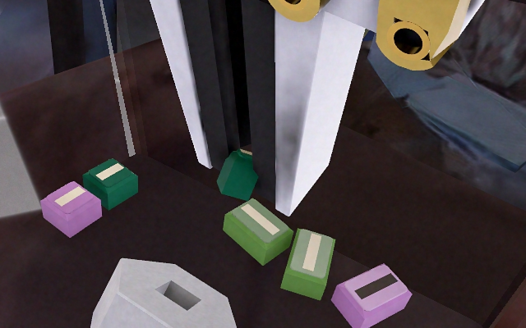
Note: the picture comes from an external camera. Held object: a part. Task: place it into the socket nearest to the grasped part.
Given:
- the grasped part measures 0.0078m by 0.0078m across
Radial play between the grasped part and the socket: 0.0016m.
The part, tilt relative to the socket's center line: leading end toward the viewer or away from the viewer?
away
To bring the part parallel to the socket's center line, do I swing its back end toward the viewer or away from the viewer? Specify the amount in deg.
away, 8.7°
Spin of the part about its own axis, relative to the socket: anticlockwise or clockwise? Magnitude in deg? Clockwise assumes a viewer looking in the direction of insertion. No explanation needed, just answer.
anticlockwise, 34.6°
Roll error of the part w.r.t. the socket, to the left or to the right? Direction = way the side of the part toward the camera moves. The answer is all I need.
right
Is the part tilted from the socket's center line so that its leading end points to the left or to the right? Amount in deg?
right, 4.8°
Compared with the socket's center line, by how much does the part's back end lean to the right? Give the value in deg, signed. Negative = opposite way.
-4.8
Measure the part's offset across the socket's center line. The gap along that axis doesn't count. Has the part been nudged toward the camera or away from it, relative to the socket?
Toward it
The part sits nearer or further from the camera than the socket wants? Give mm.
Nearer, 1.7 mm.
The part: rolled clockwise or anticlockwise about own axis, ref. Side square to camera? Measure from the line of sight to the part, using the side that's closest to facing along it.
anticlockwise
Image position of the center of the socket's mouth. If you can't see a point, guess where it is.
(178, 294)
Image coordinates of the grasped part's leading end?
(232, 191)
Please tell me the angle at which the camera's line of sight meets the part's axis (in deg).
70.2°
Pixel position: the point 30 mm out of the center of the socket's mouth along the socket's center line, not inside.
(226, 203)
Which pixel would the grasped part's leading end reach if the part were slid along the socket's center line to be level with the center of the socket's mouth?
(176, 296)
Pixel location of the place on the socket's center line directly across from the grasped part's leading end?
(233, 190)
